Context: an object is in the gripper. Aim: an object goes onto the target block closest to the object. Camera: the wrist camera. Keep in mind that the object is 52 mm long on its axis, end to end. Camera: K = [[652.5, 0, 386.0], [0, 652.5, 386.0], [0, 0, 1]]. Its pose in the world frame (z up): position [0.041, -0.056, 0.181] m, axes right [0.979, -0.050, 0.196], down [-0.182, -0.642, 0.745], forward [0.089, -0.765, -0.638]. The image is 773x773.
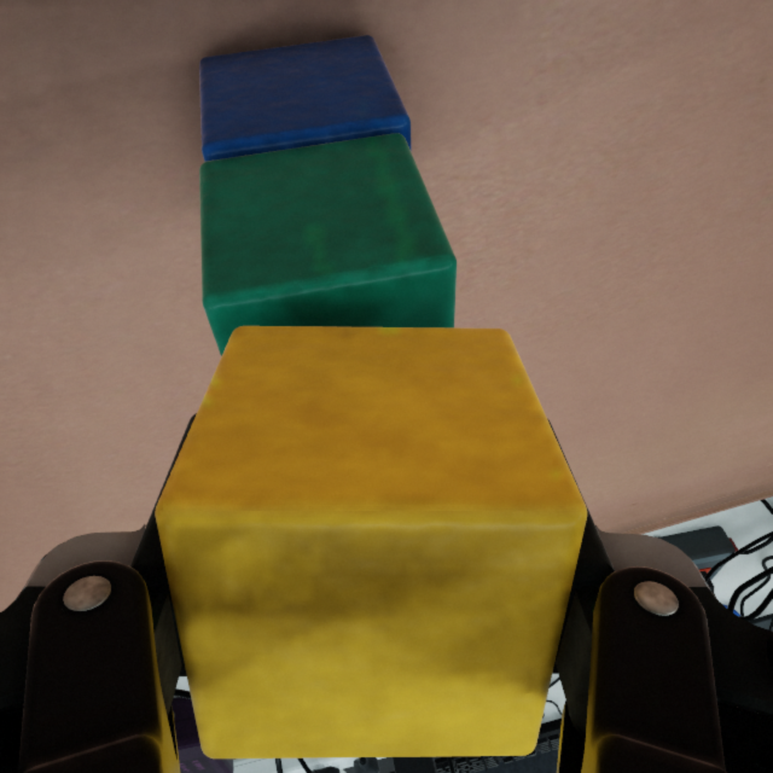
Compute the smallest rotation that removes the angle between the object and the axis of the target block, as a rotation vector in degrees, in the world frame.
[21, 8, 0]
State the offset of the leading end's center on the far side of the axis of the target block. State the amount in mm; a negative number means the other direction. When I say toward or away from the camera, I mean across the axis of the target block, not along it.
1
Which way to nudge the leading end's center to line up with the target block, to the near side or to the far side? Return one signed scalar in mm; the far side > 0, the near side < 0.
-1
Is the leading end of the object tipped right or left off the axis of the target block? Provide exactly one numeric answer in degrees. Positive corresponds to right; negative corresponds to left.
7.2
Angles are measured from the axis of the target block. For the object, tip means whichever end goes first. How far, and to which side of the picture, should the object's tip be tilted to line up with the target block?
7.2° to the left
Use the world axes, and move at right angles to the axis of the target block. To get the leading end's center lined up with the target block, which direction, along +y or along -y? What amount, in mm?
1 mm +y
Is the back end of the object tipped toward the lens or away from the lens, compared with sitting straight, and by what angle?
Toward the lens, 21.1°
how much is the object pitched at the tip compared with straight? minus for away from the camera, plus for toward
-21.1°
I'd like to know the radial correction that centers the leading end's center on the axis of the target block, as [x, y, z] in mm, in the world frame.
[-2.3, 0.8, 0.0]
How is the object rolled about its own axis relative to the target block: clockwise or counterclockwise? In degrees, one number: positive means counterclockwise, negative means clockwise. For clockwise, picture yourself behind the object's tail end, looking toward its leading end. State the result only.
-6.3
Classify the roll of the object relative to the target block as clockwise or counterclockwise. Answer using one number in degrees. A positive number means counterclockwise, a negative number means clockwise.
-6.3
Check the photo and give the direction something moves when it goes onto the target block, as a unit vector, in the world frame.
[0.00, 0.00, -1.00]
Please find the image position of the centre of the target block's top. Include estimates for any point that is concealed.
(345, 368)
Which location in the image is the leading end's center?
(370, 434)
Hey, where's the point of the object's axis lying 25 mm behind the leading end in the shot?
(371, 517)
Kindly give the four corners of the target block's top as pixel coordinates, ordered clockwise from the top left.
(201, 304), (459, 260), (452, 416), (255, 454)
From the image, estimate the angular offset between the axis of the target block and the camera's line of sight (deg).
48.0
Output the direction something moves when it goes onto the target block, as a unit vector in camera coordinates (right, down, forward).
[-0.20, -0.74, 0.64]
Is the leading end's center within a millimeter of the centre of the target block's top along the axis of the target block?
no
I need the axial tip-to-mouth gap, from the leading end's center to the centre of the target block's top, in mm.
18
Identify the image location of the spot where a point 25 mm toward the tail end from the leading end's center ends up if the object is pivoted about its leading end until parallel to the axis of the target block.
(396, 547)
